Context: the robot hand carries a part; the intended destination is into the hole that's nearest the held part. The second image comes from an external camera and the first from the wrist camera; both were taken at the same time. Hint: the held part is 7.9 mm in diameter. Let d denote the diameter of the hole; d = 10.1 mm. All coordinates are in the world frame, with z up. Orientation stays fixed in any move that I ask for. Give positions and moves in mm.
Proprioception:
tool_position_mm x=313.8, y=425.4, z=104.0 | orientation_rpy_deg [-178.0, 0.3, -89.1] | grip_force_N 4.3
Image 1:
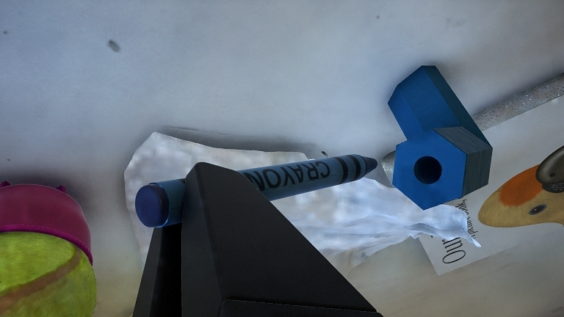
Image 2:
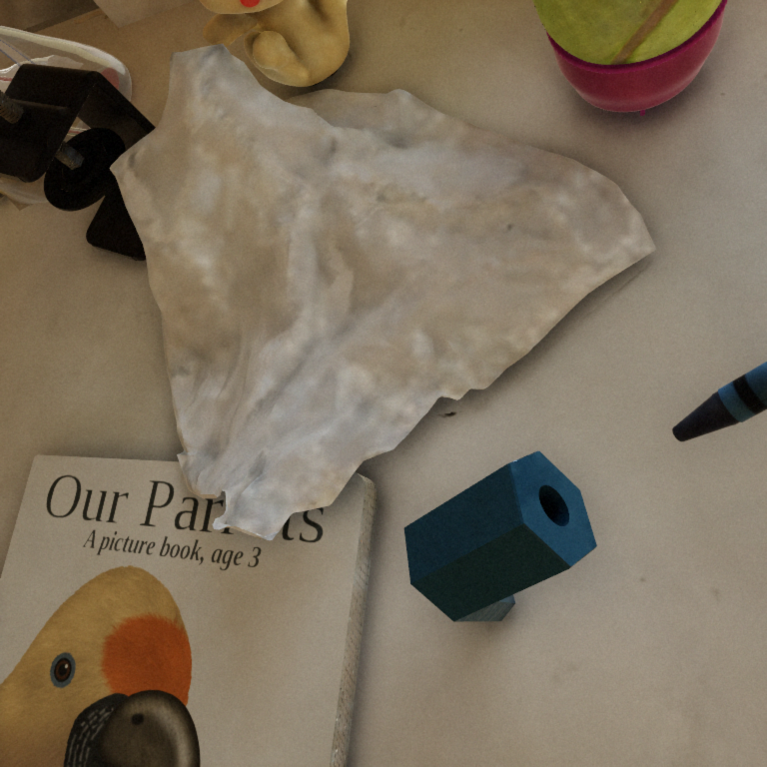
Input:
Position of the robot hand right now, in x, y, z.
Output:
x=313.8, y=425.4, z=104.0

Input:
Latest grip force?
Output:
4.3 N
